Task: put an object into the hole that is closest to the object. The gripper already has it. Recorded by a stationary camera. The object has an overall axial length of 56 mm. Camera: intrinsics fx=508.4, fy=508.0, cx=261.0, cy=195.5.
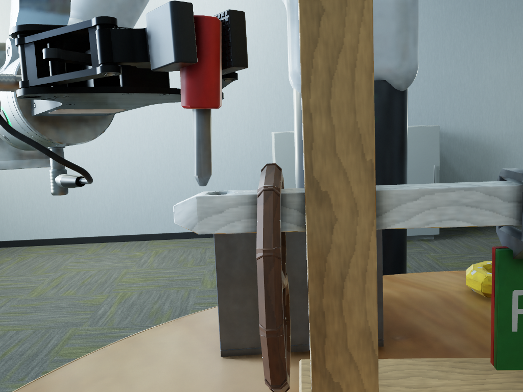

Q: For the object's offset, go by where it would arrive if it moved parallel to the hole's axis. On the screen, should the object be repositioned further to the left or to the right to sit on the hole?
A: It should be repositioned further to the right.

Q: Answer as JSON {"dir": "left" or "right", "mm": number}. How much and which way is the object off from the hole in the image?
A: {"dir": "left", "mm": 5.7}

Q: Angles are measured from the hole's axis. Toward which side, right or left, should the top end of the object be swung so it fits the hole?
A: left
